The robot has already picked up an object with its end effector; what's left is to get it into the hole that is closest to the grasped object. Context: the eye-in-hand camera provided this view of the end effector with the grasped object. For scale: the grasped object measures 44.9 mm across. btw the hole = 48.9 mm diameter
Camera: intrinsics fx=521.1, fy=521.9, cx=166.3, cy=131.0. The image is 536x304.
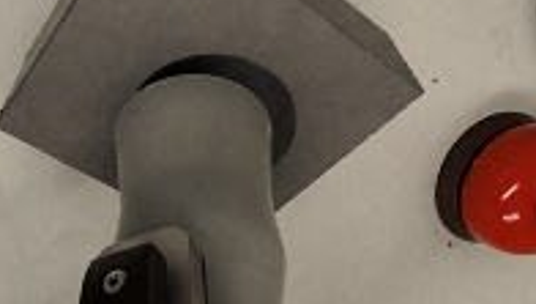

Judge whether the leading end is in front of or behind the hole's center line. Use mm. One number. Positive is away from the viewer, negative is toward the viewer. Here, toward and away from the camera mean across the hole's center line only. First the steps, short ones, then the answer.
Leading end at (193, 138), hole at (210, 128)
Gap along the axis ≈ 2.3 mm
Pushed straight in, it lands at (193, 133)
Its miss has a component of 4.2 px away from the viewer
Scale that way ≈ 2.73 px/mm
Offset = 4.2 / 2.73 = 1.5 mm
Answer: +1.5
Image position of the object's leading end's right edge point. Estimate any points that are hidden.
(271, 135)
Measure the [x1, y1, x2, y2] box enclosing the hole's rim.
[126, 54, 296, 189]
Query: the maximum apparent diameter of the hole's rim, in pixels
170
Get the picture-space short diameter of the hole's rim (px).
135
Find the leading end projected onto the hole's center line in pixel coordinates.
(210, 133)
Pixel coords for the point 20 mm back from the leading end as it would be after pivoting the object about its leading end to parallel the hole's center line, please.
(193, 186)
